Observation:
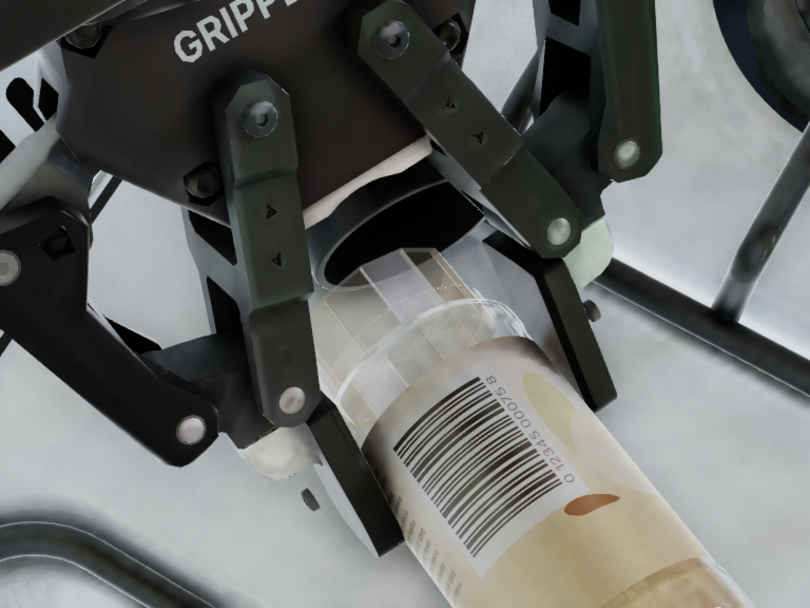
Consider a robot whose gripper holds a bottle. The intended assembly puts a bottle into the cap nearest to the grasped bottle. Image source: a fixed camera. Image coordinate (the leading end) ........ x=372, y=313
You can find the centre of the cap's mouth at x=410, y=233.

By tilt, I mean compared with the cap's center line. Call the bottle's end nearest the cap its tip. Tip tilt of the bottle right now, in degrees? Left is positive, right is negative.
+9°

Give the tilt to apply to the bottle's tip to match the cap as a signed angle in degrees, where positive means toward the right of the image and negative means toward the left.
+9°

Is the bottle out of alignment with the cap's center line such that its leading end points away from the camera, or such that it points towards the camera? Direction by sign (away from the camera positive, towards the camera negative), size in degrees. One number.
+11

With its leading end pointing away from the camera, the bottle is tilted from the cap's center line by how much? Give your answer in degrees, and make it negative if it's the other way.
+11

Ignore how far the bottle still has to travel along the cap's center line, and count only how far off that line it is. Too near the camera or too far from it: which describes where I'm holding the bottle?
Too far from it.
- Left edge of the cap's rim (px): x=325, y=280
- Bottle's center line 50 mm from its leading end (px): x=511, y=492
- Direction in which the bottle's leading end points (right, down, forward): [-0.54, -0.69, 0.48]
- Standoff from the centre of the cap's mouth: 11 mm
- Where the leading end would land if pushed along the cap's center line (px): x=350, y=271
